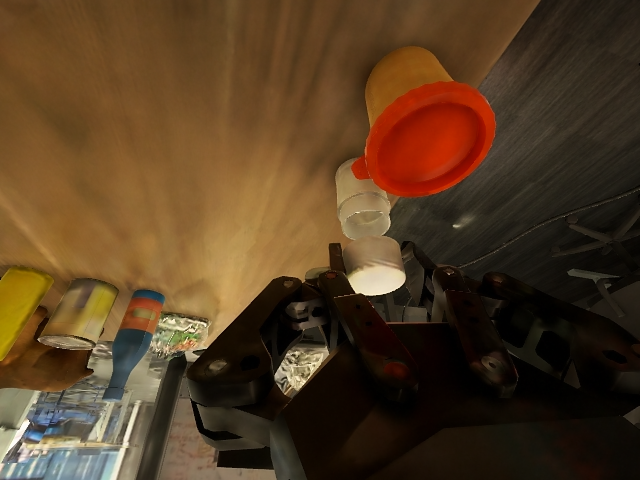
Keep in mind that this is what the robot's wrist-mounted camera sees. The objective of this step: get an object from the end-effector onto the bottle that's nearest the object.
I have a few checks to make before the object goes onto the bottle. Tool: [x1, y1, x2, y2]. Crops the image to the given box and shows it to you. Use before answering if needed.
[280, 200, 410, 330]
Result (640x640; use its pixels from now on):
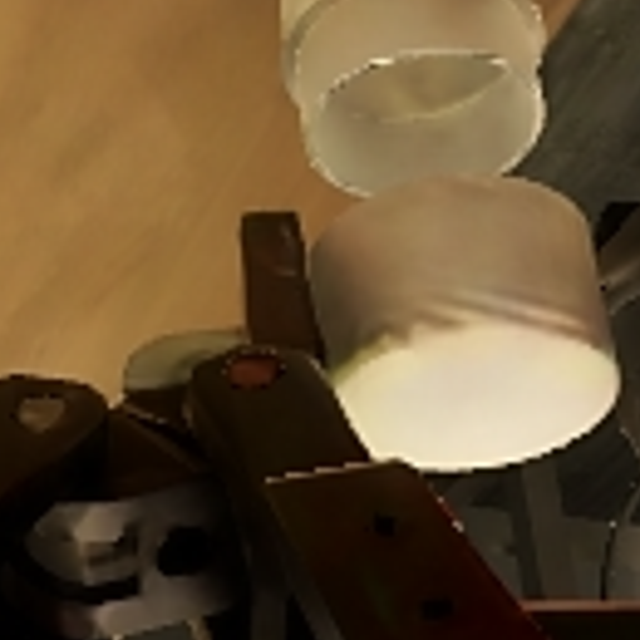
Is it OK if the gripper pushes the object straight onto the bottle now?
Not yet. Move the object 3.2 mm nearer to the camera. Then slide it straight on.
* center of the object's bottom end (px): (447, 258)
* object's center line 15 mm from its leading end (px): (465, 370)
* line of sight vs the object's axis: 57°
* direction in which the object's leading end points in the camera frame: [-0.02, -0.80, 0.60]
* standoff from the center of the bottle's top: 16.9 mm
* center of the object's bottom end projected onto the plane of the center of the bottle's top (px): (429, 146)
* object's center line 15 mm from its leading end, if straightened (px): (464, 370)
